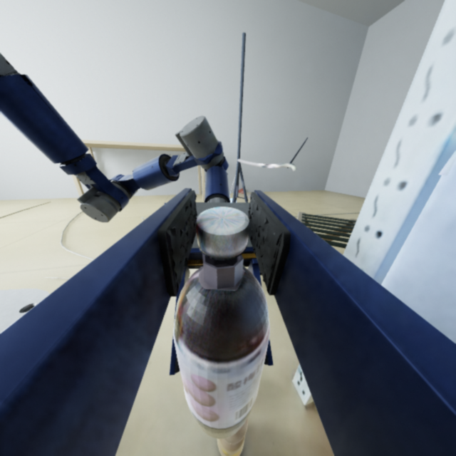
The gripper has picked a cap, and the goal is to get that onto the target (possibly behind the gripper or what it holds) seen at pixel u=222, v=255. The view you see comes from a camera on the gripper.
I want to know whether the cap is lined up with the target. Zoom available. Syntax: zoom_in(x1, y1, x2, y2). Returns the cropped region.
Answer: zoom_in(180, 190, 280, 290)
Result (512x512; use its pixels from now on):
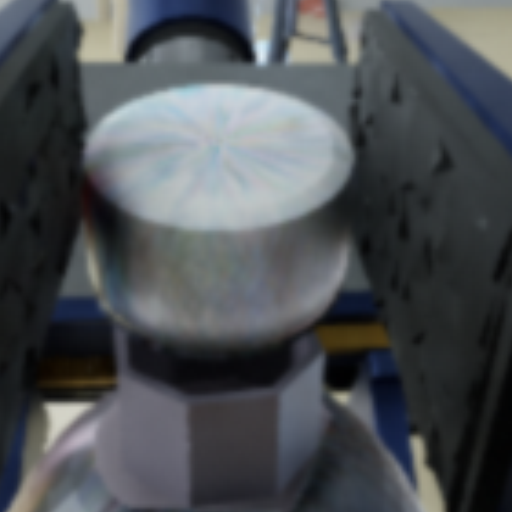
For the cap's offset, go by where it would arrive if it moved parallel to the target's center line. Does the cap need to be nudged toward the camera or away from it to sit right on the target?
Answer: Toward it
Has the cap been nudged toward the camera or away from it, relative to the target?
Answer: Away from it
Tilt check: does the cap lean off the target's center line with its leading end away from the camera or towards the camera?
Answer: away
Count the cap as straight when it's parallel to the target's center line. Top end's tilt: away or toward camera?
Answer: toward
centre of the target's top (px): (216, 335)
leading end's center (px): (217, 264)
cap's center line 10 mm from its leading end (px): (217, 201)
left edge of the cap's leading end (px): (91, 264)
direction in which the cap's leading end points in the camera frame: [-0.02, 0.81, 0.58]
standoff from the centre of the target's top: 7 mm
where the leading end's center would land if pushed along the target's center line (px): (217, 310)
